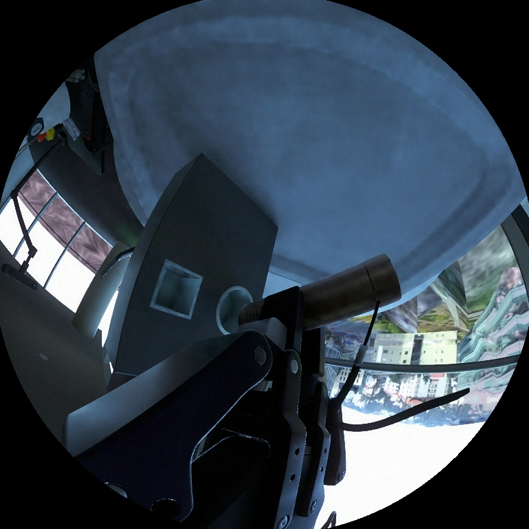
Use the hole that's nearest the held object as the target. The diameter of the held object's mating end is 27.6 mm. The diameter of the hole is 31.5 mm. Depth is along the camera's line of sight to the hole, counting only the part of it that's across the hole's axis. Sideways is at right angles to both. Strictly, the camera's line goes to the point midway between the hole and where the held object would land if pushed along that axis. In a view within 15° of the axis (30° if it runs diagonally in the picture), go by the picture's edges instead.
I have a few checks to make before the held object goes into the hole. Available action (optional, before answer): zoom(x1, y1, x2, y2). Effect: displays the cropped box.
zoom(150, 250, 410, 510)
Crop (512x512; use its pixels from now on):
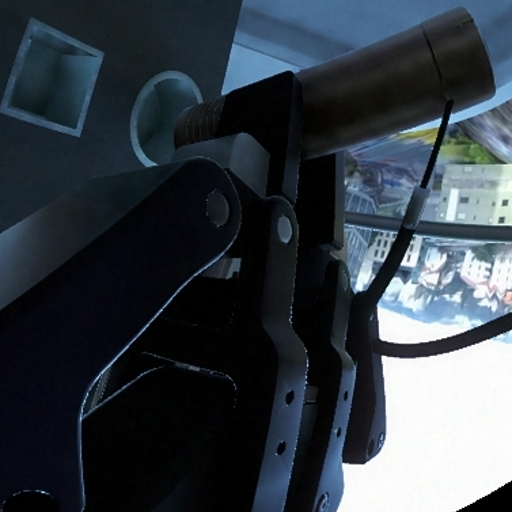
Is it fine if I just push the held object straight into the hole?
No. Swing the held object's back end 21.7° down in the image, pivoting on its leading end. Move the held object 5.9 mm up in the image and 4.0 mm towards the camera. Then push it straight in.
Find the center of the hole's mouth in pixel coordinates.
(170, 122)
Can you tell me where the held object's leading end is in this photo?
(200, 145)
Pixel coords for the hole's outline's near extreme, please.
(137, 113)
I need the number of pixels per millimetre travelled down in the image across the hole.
2.8
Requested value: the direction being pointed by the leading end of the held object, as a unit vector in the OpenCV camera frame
[-0.81, 0.38, 0.46]
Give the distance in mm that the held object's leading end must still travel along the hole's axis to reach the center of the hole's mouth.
12.1 mm
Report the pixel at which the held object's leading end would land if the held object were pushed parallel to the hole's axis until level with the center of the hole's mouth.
(174, 139)
